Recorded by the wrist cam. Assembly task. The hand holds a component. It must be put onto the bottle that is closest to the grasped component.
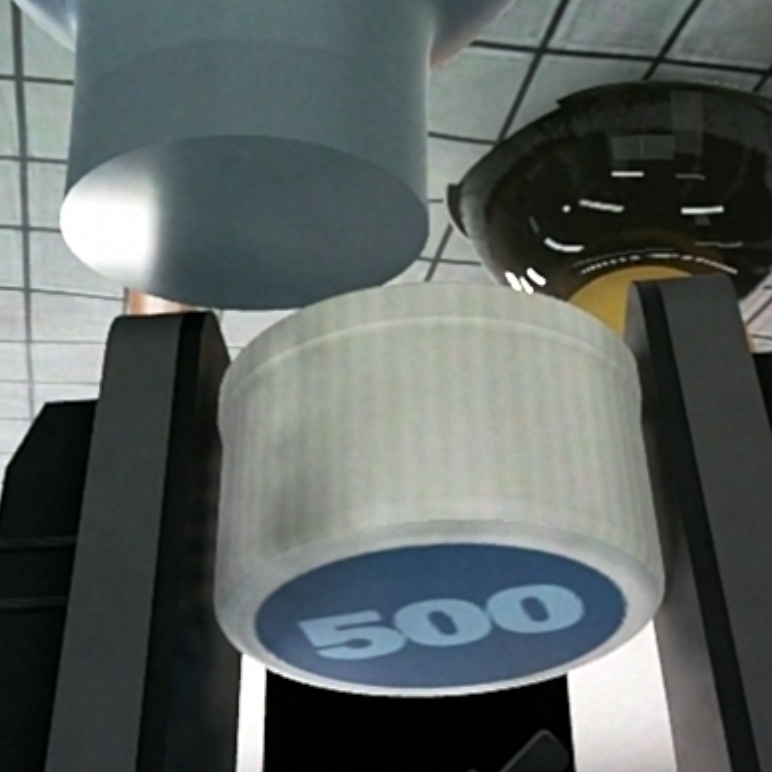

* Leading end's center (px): (430, 400)
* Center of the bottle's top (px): (248, 233)
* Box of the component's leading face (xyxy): [220, 278, 638, 496]
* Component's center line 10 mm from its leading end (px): (436, 524)
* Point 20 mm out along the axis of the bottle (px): (236, 518)
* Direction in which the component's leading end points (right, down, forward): [-0.05, -0.77, 0.64]
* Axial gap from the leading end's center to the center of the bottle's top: 7 mm
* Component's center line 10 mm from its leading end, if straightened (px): (435, 532)
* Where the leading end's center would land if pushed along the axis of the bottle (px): (427, 310)

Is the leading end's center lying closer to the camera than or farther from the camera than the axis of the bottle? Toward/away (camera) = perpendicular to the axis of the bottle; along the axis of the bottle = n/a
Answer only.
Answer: Farther

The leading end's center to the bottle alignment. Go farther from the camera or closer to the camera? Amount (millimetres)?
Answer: 12 mm closer

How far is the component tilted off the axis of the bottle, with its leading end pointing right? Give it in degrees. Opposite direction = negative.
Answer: 0

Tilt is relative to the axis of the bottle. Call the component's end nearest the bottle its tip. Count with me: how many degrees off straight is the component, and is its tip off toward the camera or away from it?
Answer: 9 degrees, away from the camera.

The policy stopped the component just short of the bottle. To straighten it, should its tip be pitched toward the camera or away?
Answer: Its tip should be pitched toward the camera.
